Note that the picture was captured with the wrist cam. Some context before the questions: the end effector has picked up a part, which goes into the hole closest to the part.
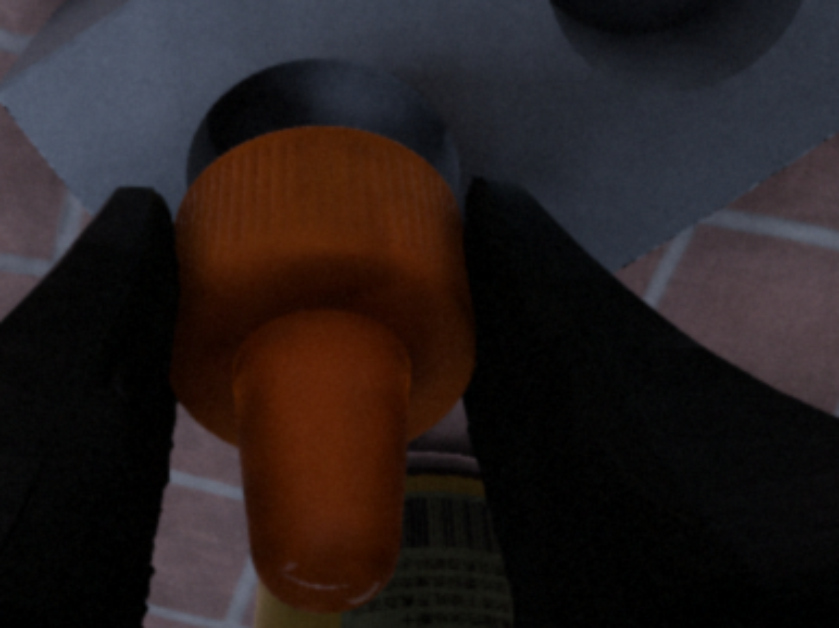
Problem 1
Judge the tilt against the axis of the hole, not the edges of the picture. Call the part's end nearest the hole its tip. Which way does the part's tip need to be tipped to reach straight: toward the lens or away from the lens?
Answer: Away from the lens, by 7°.

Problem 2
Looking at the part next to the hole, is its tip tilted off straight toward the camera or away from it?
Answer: Its tip is tilted off toward the camera.

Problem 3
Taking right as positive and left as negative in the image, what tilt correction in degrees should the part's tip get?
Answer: 4°

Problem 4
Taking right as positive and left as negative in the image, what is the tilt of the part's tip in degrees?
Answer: -4°

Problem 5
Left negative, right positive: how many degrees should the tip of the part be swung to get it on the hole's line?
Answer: 4°
